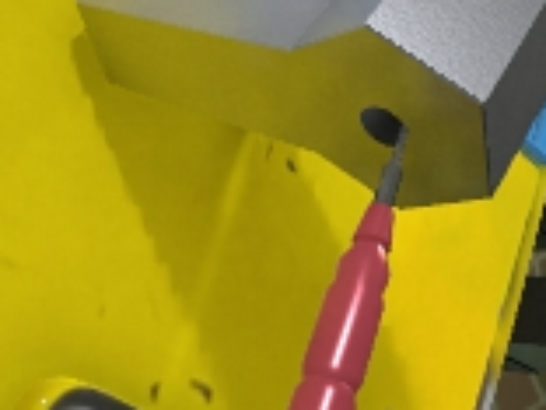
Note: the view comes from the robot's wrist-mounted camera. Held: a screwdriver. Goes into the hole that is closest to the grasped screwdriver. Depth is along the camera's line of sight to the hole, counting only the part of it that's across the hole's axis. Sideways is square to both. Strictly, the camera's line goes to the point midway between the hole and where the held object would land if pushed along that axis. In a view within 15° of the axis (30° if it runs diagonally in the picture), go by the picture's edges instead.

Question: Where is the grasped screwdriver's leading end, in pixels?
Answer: (406,123)
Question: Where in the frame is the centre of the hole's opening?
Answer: (383,127)
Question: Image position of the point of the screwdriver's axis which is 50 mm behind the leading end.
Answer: (335,364)
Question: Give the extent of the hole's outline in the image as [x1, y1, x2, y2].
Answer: [360, 106, 407, 147]
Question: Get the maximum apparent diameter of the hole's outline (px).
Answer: 54 px
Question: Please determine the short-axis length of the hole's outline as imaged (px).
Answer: 32 px
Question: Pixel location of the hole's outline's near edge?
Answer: (392,113)
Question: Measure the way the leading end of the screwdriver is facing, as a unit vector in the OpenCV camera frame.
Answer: [0.25, -0.70, 0.67]
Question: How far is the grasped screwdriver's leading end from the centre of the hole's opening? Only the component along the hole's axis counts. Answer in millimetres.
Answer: 2.6 mm
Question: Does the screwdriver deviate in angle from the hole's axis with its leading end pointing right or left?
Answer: Left
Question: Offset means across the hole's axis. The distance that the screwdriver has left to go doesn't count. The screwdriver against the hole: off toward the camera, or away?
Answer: toward the camera
